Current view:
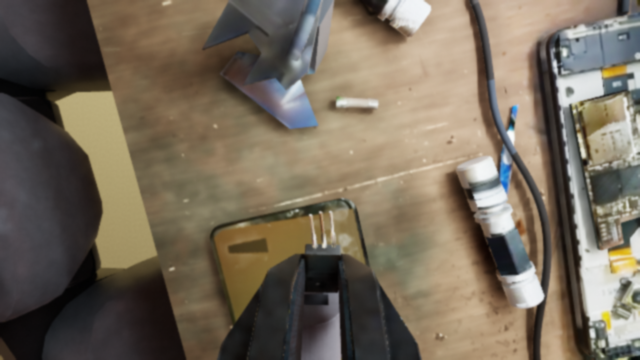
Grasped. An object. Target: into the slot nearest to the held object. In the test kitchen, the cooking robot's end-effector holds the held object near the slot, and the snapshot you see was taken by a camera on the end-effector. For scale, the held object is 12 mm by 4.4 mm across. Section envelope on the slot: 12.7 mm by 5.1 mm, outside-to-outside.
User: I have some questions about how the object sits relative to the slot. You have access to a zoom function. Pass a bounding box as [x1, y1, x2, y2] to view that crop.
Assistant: [210, 150, 380, 320]
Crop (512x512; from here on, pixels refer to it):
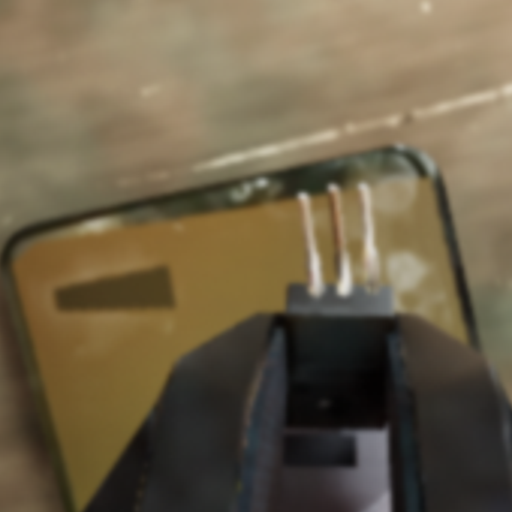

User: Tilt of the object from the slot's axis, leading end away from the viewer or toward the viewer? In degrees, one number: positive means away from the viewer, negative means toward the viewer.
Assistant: 8

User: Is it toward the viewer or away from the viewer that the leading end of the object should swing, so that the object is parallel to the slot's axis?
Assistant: toward

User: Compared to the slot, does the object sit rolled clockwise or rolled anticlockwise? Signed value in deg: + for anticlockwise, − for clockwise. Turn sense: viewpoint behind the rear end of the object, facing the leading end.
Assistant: -1

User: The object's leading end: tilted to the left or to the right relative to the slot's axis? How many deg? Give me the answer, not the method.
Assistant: 1 deg right

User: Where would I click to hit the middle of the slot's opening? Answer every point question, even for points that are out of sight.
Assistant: (299, 450)

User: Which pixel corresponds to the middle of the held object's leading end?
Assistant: (332, 413)

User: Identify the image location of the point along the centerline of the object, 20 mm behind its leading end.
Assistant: (333, 278)

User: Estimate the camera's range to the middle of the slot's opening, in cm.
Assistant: 14.4 cm

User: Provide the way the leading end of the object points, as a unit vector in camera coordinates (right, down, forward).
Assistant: [0.00, 0.82, 0.57]

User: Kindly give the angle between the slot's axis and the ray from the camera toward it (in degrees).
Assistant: 48

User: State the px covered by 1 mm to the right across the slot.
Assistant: 9.0

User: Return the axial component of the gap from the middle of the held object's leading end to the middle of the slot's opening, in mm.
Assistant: 5.1

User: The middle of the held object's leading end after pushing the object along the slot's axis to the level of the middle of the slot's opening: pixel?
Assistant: (332, 449)

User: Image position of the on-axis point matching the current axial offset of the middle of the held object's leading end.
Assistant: (299, 414)
